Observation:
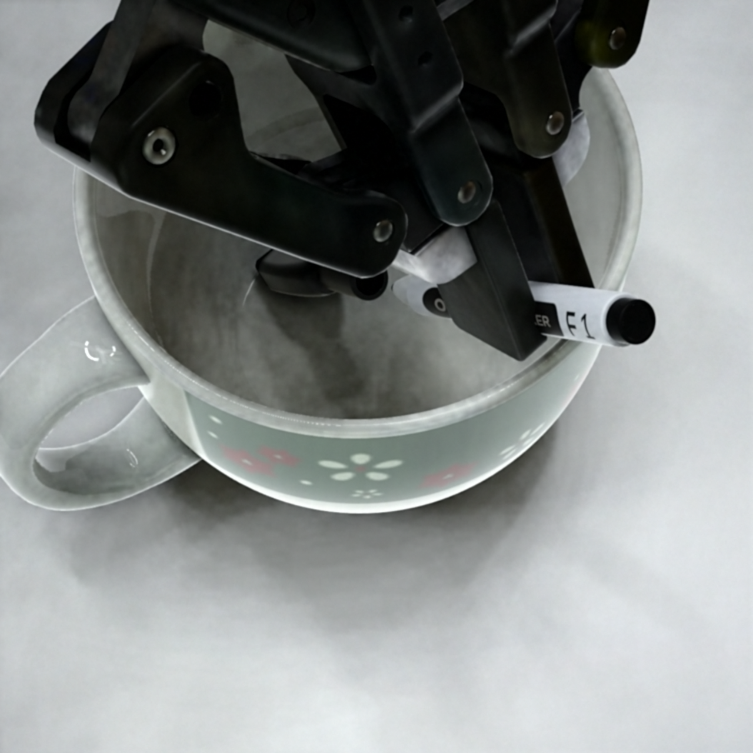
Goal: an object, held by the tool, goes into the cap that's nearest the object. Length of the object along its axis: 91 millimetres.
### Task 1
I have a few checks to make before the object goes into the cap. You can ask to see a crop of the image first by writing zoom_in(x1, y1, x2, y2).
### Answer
zoom_in(320, 190, 460, 330)
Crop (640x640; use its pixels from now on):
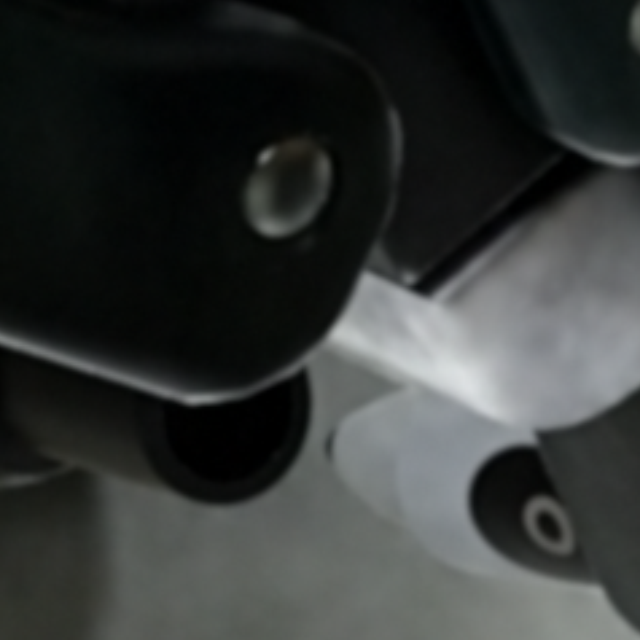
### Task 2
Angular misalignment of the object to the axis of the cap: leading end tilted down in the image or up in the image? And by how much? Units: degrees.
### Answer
Down, 4°
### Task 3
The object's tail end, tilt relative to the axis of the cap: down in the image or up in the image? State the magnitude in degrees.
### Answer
Up, 4°
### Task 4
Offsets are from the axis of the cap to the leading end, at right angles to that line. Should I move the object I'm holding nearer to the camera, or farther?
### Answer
I should move it farther.
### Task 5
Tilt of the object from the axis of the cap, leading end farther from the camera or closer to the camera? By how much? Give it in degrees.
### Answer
Farther, 1°
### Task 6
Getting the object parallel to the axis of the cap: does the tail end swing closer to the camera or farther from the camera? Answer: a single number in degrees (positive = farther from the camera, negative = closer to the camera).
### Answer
1
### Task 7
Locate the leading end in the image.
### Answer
(328, 444)
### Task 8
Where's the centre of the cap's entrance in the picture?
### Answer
(228, 410)
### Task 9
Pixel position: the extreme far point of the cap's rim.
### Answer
(289, 428)
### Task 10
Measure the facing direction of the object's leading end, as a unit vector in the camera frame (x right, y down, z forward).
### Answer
[-0.47, -0.12, 0.88]
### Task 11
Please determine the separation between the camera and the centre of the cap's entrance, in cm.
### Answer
38.0 cm
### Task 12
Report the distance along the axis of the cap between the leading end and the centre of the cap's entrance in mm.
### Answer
15.1 mm
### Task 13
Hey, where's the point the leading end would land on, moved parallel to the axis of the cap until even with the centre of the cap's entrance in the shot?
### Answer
(187, 403)
